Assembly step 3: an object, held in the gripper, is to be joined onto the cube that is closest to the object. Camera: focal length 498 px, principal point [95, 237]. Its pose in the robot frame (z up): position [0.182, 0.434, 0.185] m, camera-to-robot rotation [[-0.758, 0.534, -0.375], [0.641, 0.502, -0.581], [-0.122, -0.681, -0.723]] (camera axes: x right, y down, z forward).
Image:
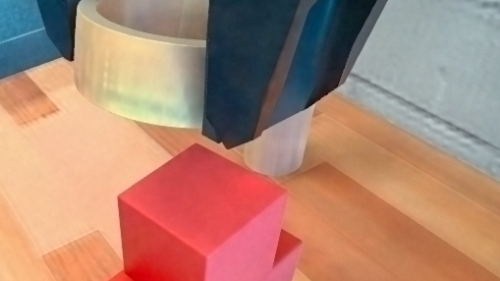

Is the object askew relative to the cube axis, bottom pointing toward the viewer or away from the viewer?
toward

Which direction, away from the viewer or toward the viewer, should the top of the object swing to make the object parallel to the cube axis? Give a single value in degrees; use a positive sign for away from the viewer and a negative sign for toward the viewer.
-10

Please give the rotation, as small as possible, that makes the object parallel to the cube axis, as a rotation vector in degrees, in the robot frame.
[1, 14, 0]

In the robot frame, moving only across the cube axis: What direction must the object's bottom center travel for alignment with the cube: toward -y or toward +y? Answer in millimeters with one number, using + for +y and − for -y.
9.9

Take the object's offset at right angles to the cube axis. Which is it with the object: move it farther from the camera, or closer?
Move it closer to the camera, 6.5 mm.

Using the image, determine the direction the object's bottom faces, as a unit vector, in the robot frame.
[0.24, -0.01, -0.97]

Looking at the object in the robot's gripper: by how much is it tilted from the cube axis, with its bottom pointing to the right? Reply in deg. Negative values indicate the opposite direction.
-10

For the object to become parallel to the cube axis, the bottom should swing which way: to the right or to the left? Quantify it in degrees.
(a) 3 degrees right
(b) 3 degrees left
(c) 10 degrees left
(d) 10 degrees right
d

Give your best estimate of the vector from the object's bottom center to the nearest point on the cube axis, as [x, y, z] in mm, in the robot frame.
[-0.3, 9.9, 0.0]

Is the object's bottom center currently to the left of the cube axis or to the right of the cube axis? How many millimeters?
left, 7.5 mm
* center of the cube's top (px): [201, 191]
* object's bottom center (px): [168, 86]
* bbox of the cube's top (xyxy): [114, 139, 291, 257]
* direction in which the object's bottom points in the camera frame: [-0.07, 0.78, 0.62]
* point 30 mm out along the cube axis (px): [205, 77]
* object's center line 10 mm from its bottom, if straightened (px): [167, 41]
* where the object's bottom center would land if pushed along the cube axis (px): [170, 174]
